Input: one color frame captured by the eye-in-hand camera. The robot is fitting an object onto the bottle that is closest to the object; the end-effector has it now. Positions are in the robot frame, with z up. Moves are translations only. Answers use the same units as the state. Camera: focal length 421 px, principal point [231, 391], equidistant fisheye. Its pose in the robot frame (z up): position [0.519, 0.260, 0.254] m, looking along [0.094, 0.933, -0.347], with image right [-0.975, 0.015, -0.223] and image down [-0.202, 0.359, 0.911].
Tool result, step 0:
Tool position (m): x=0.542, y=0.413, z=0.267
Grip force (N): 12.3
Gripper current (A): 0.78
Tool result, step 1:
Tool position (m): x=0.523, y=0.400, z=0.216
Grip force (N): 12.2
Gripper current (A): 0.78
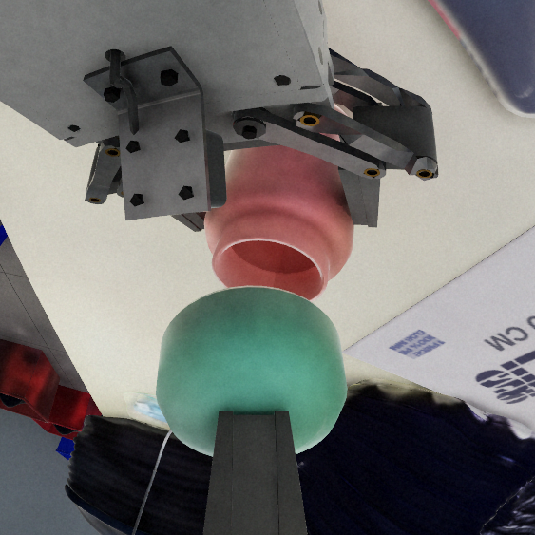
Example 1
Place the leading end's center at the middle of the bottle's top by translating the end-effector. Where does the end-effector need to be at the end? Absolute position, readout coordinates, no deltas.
x=0.524, y=0.409, z=0.169

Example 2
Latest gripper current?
0.78 A

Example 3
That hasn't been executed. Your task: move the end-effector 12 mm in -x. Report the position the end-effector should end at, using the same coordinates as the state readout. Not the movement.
x=0.511, y=0.400, z=0.216

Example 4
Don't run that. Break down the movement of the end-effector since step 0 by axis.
x=-0.019, y=-0.013, z=-0.051
